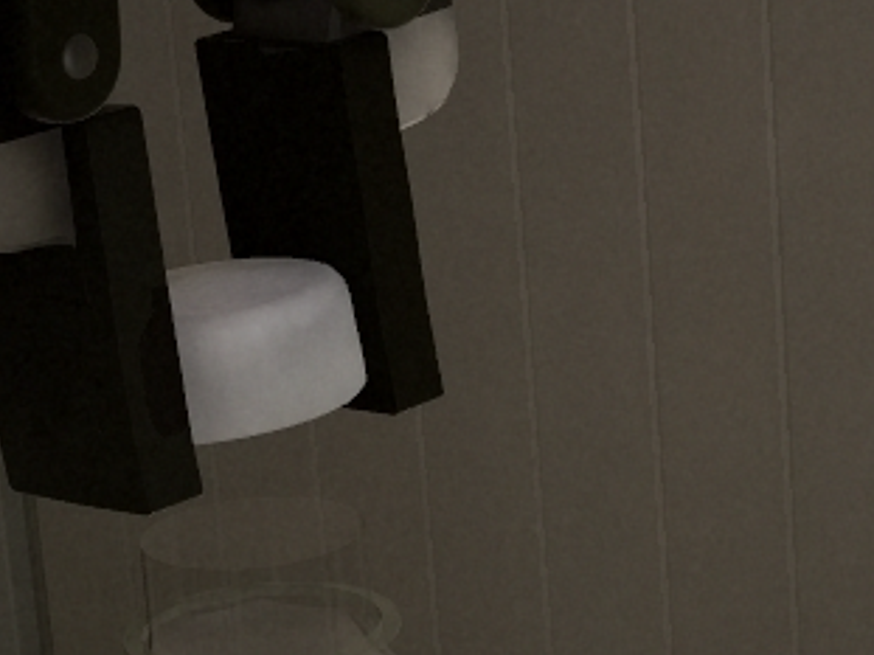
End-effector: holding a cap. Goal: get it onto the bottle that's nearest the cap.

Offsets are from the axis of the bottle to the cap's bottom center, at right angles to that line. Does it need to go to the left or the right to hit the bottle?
right

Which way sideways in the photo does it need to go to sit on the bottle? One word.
right

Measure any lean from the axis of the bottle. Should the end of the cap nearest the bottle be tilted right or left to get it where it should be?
left

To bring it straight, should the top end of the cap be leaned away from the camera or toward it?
Lean it 2.1 degrees toward the camera.
